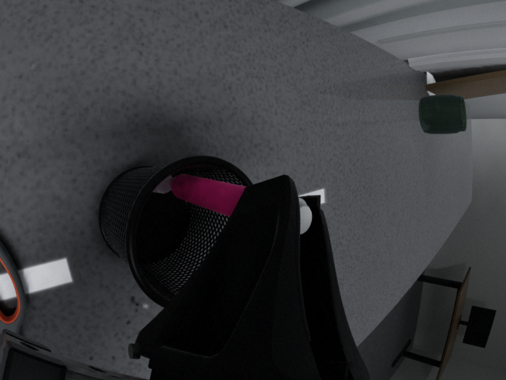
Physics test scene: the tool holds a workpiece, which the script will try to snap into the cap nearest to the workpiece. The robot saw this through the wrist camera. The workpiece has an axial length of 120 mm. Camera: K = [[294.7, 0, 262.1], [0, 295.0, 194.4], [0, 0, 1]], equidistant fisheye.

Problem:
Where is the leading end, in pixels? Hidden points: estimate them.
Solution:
(168, 182)
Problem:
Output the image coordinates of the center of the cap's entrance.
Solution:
(163, 182)
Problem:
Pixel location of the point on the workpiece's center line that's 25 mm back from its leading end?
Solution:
(184, 186)
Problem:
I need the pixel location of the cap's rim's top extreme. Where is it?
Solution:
(164, 172)
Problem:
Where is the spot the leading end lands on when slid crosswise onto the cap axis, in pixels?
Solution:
(170, 183)
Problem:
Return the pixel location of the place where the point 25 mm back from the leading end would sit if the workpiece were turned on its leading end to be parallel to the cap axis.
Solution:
(184, 183)
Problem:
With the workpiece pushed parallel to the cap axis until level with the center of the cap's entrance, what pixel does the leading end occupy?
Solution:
(161, 181)
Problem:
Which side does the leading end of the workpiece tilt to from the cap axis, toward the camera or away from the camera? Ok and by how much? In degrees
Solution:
0°
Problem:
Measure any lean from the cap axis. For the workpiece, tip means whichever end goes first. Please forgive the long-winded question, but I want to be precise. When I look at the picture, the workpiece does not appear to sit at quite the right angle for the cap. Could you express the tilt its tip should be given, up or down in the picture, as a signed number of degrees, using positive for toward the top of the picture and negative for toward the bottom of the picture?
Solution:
-5°
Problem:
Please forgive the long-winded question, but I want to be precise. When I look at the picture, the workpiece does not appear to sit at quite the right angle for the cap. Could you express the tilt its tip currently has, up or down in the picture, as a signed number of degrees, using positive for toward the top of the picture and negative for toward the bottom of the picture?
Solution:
+5°
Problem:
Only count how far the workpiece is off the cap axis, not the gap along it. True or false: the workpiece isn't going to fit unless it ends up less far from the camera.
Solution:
False
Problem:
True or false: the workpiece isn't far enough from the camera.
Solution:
True
